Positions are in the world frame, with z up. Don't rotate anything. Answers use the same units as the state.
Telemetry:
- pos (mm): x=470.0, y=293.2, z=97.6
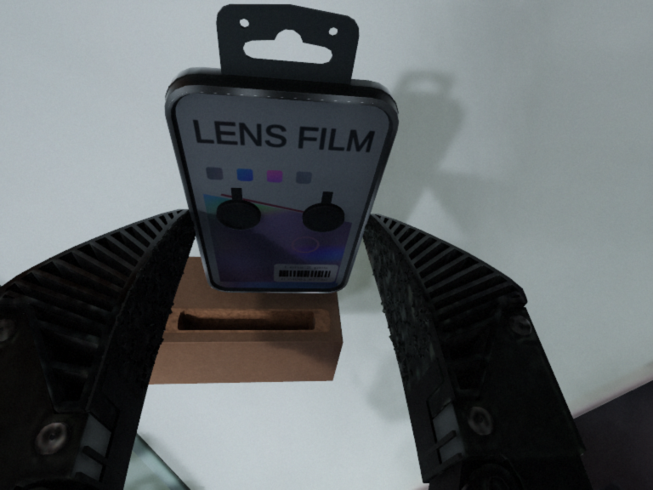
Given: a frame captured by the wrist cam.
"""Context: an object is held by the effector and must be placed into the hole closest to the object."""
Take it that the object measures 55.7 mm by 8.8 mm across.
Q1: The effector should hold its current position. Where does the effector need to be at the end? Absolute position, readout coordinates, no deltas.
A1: x=470.0, y=293.2, z=97.6
